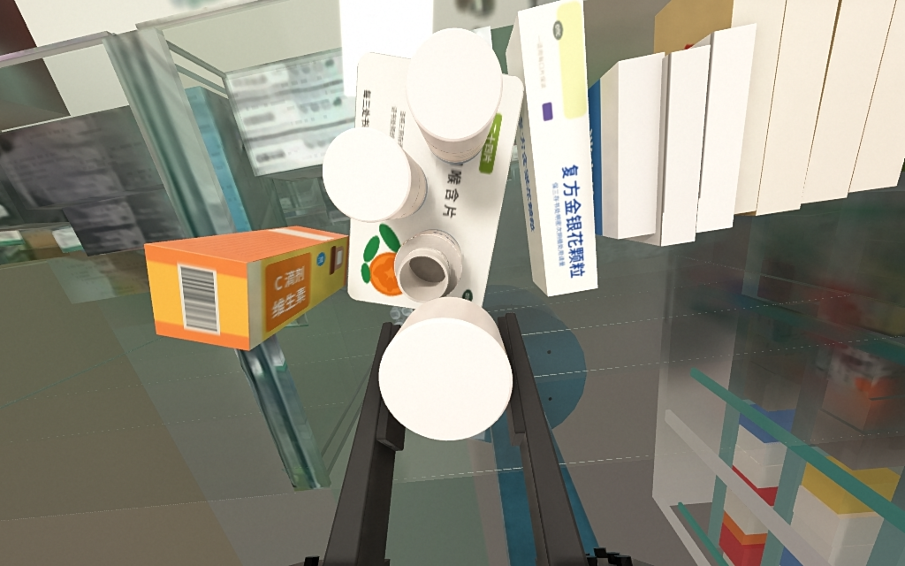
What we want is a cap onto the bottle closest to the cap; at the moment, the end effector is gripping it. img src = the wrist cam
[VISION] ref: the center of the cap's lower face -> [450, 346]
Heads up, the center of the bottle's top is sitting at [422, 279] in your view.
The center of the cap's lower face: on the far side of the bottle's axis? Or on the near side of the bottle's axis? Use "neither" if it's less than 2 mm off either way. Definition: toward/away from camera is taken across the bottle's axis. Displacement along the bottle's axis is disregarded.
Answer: Far side

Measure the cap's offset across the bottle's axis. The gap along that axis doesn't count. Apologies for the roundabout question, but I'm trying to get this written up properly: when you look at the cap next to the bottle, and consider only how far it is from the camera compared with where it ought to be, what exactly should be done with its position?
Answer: Move it closer to the camera

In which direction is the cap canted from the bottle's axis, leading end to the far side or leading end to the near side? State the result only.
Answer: Far side

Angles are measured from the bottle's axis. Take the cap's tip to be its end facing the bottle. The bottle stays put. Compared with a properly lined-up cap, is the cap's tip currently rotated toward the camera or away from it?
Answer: The tip is rotated 5° away from the camera.

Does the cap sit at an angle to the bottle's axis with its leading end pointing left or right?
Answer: Right

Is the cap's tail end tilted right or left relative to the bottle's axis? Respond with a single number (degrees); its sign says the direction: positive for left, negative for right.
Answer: 3

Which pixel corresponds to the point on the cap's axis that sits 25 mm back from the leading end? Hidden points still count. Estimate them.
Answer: [445, 380]

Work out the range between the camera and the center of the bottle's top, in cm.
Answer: 13.6 cm

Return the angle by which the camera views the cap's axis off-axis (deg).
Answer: 24°

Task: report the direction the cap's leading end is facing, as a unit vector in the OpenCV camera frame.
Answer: [0.05, -0.19, 0.98]

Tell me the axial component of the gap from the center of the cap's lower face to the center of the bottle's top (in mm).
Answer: 35.6 mm

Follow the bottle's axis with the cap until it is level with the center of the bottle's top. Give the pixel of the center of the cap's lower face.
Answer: [452, 312]
